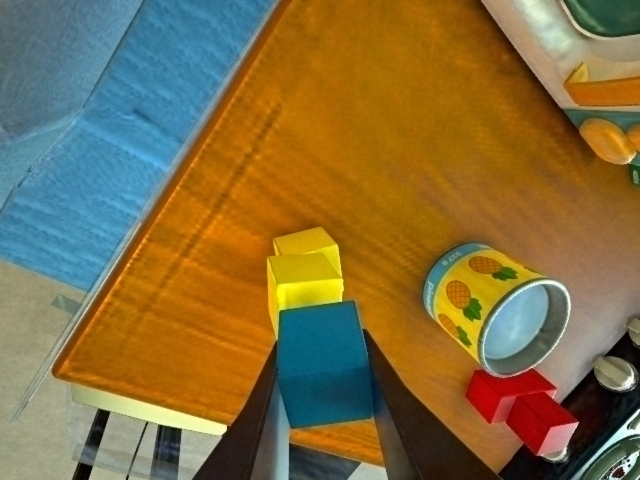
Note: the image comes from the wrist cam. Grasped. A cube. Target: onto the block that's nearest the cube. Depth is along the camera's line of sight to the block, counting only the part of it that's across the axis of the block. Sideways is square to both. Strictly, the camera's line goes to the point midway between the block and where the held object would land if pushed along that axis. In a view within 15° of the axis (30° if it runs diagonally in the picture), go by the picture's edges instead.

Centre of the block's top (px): x=310, y=312
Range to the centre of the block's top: 14.9 cm
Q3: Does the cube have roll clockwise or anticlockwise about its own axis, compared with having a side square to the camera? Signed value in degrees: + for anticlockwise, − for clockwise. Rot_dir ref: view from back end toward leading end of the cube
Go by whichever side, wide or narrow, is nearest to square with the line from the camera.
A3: +3.0
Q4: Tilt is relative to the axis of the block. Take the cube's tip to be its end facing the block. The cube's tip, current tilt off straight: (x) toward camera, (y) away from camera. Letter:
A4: x
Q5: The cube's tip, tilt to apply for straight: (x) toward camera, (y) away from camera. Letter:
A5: y
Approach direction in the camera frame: [-0.29, -0.36, 0.89]
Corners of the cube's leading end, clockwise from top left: x=278, y=309, x=355, y=298, x=359, y=351, x=291, y=360
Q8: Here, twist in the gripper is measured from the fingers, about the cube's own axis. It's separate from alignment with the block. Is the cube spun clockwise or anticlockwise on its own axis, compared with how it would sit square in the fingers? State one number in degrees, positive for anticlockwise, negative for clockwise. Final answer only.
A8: +1.2
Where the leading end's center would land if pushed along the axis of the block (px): x=312, y=312
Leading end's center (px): x=321, y=331
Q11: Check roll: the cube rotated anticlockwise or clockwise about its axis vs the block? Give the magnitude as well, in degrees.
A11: 10.3 deg anticlockwise
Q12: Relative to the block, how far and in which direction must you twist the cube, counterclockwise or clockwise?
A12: Twist it 10.3° clockwise.
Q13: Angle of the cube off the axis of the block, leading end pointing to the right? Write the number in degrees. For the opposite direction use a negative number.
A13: +15.2
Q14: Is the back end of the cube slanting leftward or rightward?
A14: It slants leftward.
